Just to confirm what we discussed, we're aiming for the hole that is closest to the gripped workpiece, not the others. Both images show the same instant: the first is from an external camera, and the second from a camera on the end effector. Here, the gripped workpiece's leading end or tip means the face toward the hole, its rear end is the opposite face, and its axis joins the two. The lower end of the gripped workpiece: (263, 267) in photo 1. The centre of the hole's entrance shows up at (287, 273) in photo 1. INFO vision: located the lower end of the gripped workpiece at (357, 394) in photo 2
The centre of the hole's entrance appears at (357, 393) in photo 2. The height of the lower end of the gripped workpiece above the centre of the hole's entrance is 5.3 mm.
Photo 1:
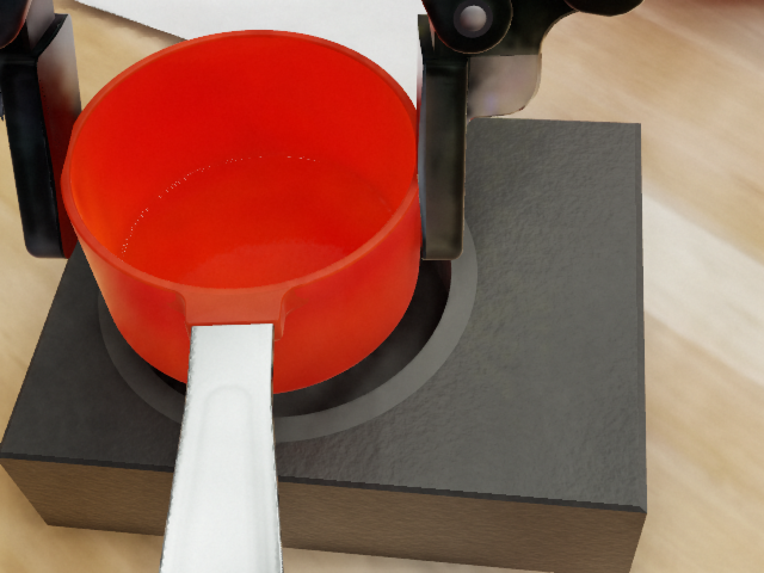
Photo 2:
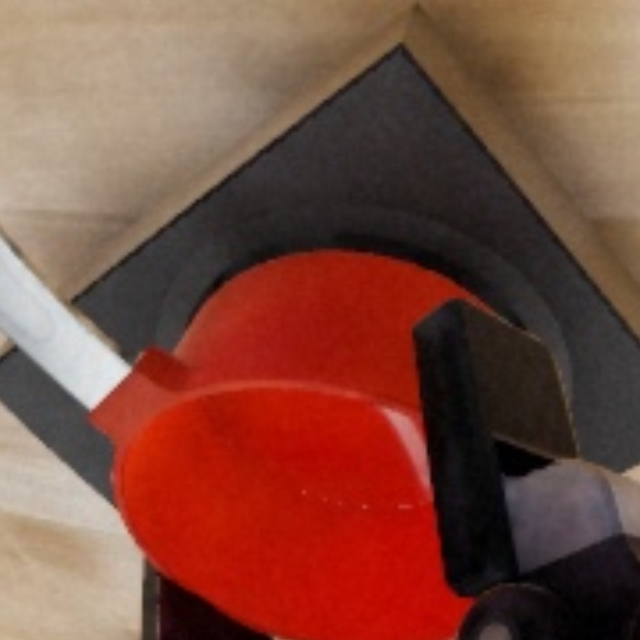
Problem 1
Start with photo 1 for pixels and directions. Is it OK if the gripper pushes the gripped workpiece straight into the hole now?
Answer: Not yet. Swing the gripped workpiece's rear end 3.0° left, pivoting on its leading end. Move the gripped workpiece 4 mm right. Then guide it straight in.
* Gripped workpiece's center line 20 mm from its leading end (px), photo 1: (252, 199)
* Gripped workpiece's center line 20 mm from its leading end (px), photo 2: (336, 478)
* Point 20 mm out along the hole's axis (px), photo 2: (340, 470)
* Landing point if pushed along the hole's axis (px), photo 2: (361, 375)
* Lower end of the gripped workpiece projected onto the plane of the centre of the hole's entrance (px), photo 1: (268, 283)
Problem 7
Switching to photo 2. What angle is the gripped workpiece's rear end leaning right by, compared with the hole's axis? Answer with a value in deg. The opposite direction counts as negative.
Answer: -1.1
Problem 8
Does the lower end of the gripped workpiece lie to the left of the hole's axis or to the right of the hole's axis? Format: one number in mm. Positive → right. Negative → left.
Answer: 0
